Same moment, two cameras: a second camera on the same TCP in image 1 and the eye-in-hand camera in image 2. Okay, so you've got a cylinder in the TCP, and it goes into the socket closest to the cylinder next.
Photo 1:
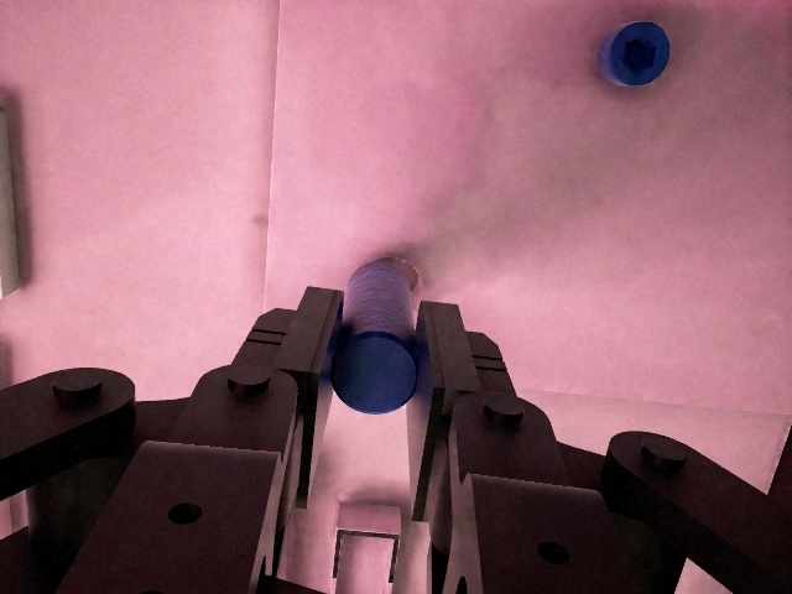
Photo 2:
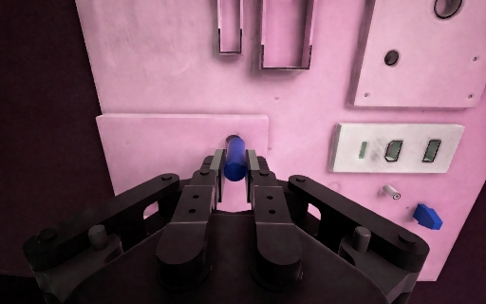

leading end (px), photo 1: [377, 292]
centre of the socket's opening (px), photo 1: [389, 289]
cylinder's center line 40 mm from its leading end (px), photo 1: [375, 355]
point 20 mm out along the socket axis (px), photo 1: [389, 318]
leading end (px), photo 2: [236, 145]
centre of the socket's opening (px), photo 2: [233, 143]
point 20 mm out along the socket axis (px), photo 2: [232, 151]
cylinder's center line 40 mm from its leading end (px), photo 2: [235, 166]
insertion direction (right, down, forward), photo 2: [0.00, -0.37, 0.93]
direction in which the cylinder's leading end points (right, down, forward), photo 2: [0.00, -0.41, 0.91]
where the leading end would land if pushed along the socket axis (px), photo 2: [236, 143]
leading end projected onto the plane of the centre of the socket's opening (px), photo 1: [378, 287]
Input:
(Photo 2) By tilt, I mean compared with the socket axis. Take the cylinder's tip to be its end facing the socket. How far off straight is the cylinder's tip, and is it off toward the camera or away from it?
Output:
2°, toward the camera
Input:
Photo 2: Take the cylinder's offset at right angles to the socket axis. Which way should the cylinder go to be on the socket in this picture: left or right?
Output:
left
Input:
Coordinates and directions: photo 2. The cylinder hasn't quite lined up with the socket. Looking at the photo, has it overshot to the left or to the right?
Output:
It has overshot to the right.
